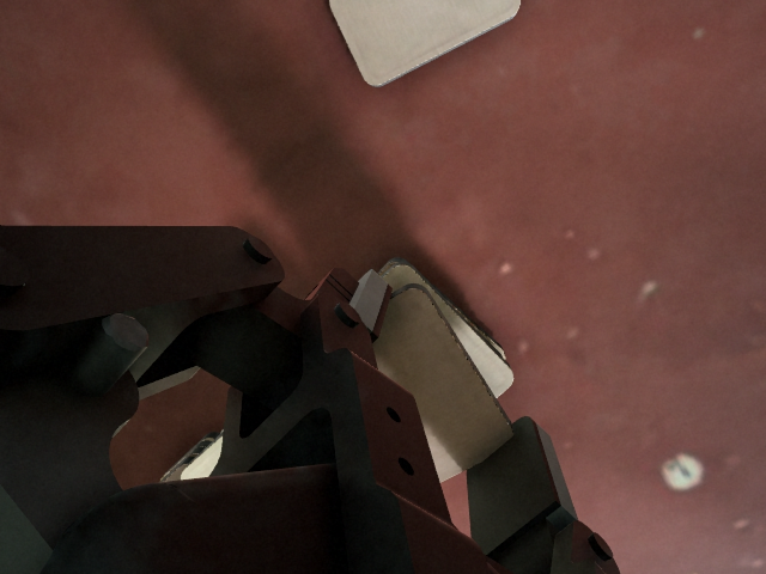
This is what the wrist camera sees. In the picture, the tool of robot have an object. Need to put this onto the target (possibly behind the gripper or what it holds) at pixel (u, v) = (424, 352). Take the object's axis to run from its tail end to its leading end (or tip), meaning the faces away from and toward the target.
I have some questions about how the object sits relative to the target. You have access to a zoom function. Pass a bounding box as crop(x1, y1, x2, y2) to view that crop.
crop(280, 174, 680, 574)
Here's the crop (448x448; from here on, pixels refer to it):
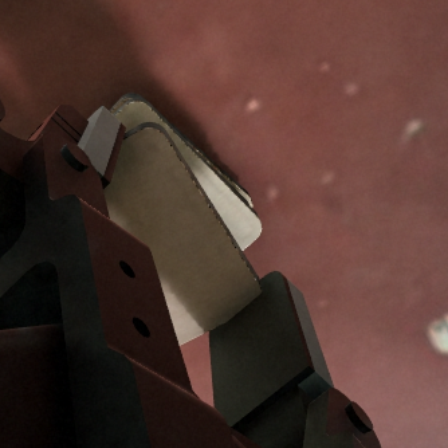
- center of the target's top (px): (162, 199)
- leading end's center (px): (157, 234)
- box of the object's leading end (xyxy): [46, 114, 267, 344]
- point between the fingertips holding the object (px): (168, 236)
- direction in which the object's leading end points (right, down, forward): [0.09, -0.27, 0.96]
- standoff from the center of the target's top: 22.3 mm
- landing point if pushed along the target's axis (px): (160, 202)
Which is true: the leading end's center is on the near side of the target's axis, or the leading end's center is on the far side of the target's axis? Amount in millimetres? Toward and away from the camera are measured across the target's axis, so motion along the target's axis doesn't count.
far side, 0.8 mm
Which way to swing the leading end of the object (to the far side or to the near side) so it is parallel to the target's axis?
far side
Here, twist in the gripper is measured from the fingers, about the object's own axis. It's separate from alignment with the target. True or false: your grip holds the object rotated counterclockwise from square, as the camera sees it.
False
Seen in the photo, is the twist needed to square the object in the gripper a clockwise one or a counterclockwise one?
It's a counterclockwise twist.
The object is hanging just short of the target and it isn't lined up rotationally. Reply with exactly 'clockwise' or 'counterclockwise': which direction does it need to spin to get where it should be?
counterclockwise
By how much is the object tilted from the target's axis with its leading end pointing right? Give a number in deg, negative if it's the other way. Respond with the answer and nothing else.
0
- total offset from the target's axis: 0.9 mm
